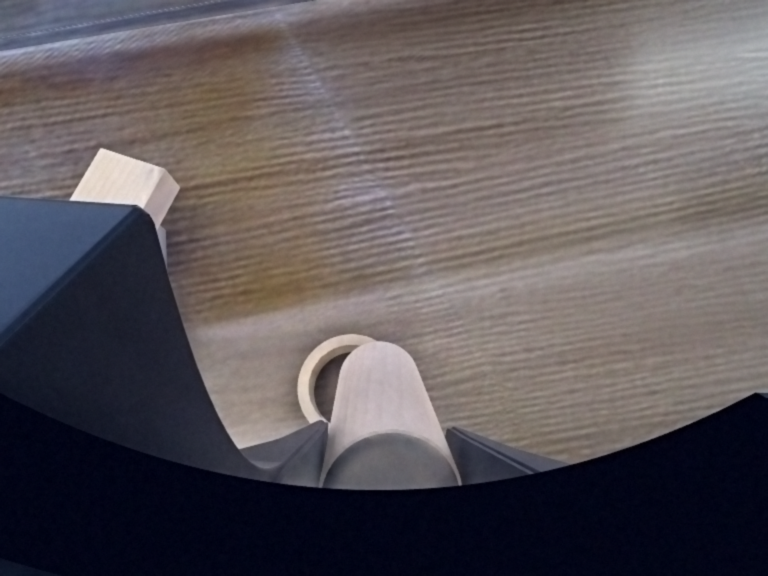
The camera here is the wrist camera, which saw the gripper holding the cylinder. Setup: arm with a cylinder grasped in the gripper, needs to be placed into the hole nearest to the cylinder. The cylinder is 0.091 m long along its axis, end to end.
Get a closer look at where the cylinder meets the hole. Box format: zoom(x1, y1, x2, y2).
zoom(160, 170, 530, 540)
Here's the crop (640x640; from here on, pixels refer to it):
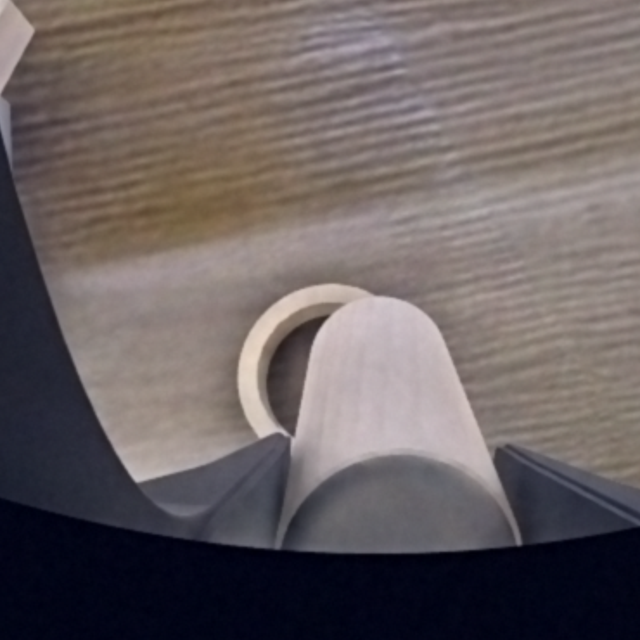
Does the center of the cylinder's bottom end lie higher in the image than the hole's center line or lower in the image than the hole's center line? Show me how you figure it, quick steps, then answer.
Bottom at (378, 364), hole at (329, 372)
Gap along the axis ≈ 8.5 mm
Pushed straight in, it lands at (379, 369)
Its miss has a component of 2.8 px toward the top of the picture
Scale that way ≈ 4.43 px/mm
Offset = 2.8 / 4.43 = 0.6 mm
Final answer: higher
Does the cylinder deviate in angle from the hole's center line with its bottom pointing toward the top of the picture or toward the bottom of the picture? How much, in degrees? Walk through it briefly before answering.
Bottom at (378, 364)
50 mm back along its center line: (386, 447)
If it were straight, that would be at (371, 322)
The difference has a component of 121.9 px toward the bottom of the picture
At about 6.12 px/mm, that's 121.9 / 6.12 = 19.9 mm
Its upper end leans asin(19.9 / 50) = 23° that way, so its bottom points toward the top of the picture
Final answer: up, 23 deg
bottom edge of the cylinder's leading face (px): (377, 432)
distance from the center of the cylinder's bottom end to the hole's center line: 11.6 mm
